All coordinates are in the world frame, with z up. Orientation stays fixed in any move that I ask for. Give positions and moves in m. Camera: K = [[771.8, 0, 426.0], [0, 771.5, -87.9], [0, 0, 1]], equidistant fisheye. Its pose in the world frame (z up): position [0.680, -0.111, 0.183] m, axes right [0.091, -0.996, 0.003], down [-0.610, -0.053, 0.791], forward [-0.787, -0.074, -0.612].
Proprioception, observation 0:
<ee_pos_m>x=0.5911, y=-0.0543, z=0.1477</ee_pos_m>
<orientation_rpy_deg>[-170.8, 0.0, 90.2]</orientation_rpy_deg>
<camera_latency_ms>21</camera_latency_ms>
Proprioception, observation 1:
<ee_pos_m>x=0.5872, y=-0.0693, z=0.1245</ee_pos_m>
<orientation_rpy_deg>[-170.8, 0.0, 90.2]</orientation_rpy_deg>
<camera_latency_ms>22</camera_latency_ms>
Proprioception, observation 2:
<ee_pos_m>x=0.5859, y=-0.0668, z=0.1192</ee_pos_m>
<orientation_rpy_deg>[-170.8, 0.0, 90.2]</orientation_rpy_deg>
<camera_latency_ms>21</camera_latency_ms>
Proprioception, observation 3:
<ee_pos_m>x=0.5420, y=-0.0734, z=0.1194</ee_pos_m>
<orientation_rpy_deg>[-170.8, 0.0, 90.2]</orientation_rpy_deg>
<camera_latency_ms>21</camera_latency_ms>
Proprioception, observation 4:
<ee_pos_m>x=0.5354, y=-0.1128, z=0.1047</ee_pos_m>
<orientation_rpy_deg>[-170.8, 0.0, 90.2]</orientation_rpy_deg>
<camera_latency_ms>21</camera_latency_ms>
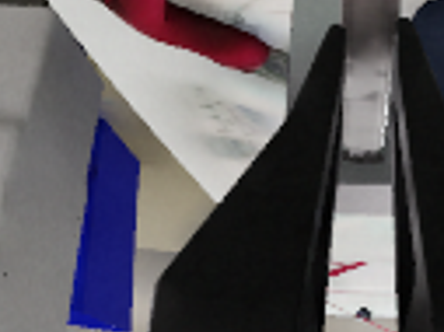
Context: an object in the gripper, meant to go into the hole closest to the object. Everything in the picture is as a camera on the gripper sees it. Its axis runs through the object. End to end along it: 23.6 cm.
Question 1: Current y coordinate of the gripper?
-0.1128
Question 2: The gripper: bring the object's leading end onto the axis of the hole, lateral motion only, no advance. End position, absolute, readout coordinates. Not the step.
x=0.5354, y=-0.1126, z=0.1025
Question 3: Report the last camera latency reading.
21 ms
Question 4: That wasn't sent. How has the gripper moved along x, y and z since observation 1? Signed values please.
x=-0.0518, y=-0.0435, z=-0.0198
